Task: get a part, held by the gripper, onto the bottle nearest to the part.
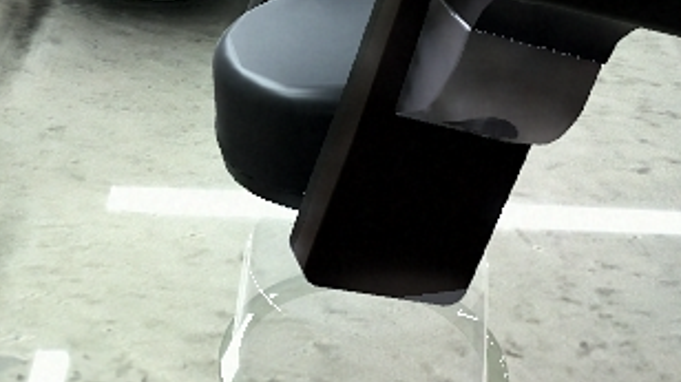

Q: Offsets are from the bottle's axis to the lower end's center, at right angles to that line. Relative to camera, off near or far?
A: Far

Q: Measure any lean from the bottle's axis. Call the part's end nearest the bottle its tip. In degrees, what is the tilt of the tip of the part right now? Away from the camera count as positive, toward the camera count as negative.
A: -3°

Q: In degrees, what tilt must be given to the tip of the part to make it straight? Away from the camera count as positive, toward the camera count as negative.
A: +3°

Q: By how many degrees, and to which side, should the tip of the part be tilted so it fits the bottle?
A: 7° to the left

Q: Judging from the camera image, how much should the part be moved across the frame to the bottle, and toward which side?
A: 1 mm toward the right
